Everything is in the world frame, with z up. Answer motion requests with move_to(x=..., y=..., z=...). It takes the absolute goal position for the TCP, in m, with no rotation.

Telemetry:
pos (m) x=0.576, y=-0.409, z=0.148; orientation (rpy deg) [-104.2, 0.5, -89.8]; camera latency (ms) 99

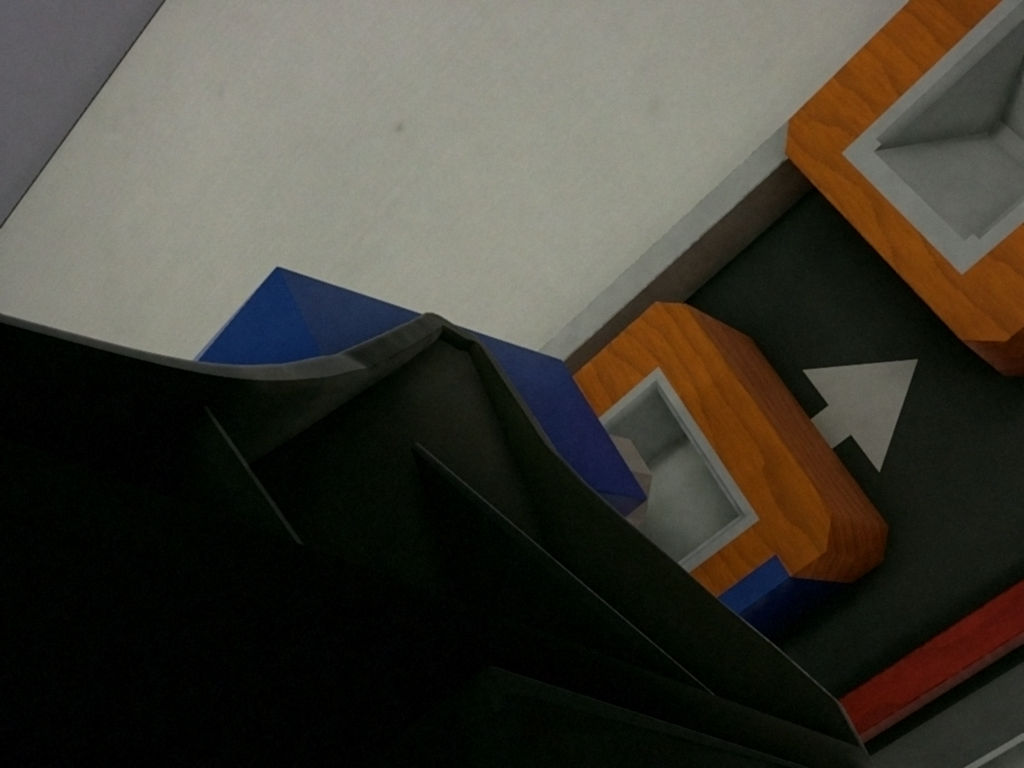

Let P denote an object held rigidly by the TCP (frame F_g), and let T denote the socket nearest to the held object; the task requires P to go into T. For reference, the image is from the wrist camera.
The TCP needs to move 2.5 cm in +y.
move_to(x=0.576, y=-0.384, z=0.148)
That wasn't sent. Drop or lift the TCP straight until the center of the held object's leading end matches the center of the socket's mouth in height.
move_to(x=0.576, y=-0.409, z=0.132)
